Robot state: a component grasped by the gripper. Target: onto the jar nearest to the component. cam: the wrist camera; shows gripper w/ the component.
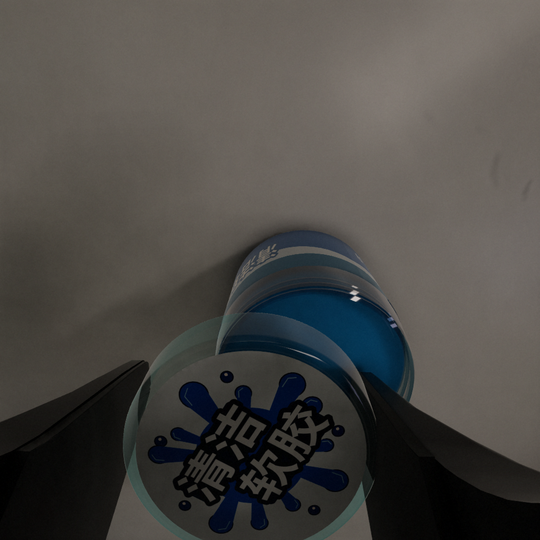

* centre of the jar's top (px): [313, 383]
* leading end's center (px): [253, 420]
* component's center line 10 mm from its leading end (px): [252, 442]
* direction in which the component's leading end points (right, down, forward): [0.01, -0.26, 0.97]
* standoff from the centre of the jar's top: 15 mm
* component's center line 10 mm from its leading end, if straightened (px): [251, 444]
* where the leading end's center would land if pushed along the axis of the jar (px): [256, 389]
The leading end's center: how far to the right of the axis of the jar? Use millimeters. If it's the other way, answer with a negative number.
-18
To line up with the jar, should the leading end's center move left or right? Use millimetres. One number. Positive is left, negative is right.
-18
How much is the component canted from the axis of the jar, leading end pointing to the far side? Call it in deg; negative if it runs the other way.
3
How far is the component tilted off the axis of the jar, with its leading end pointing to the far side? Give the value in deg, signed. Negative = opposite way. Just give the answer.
3
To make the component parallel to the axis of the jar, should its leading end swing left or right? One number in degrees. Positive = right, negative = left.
1
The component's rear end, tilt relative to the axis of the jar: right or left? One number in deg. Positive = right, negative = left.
1
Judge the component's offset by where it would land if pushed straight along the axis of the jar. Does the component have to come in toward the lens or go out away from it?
in
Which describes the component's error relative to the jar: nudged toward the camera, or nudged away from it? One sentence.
It's nudged away from the camera.
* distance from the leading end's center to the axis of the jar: 18 mm
